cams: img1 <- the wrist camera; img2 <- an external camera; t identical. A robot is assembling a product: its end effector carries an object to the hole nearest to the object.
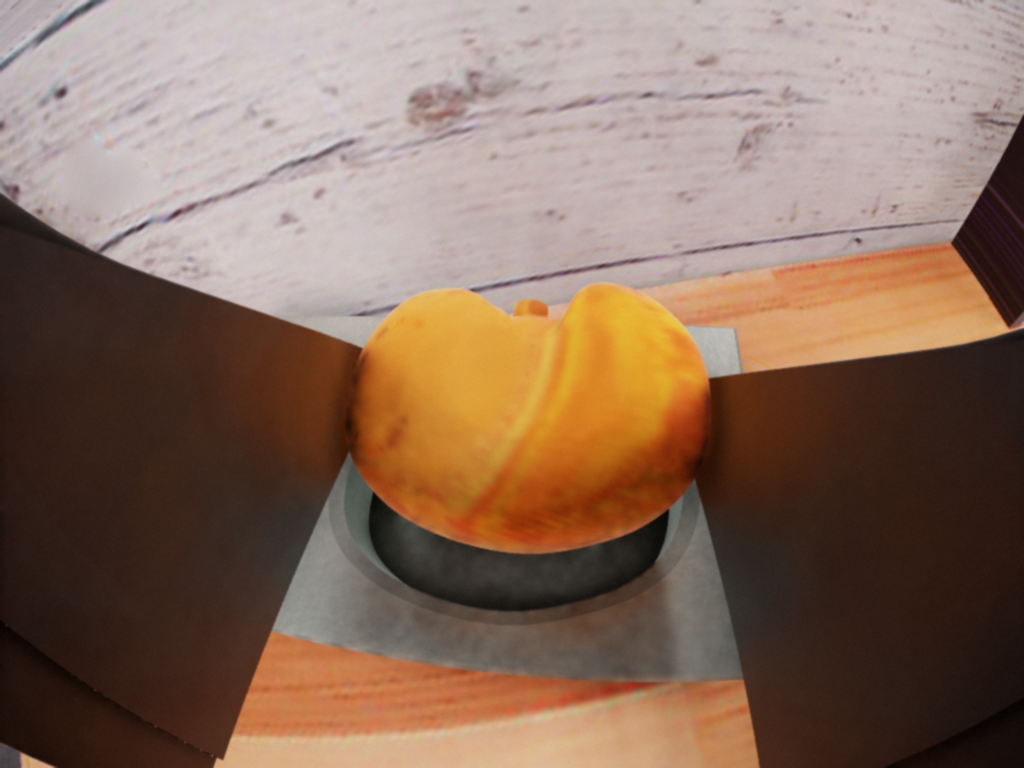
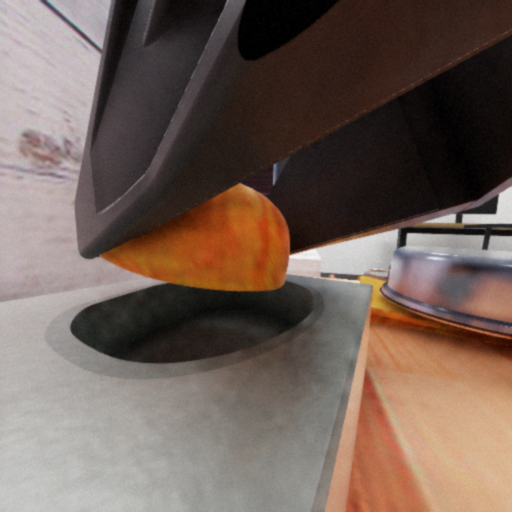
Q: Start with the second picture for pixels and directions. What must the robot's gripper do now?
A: Swing the object's top 15° to the left and 3° further from the camera, pivoting on its bottom. Move the object 0.0040 m to the right and 0.0077 m nearer to the camera. Then guide it straight in.
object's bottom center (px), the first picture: (528,423)
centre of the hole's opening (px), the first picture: (510,478)
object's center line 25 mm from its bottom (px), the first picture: (536,386)
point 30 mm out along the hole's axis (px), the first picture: (491,407)
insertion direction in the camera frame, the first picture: [0.09, 0.50, 0.86]
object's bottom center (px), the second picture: (207,262)
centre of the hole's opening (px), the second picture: (220,296)
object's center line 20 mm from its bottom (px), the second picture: (225,200)
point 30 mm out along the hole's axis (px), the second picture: (222,189)
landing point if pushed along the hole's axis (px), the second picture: (206,290)
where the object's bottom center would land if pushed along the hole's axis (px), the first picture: (531,442)
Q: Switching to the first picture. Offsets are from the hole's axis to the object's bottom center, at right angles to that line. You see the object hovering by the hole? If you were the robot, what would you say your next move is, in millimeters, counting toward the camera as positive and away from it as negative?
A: +6.8 mm
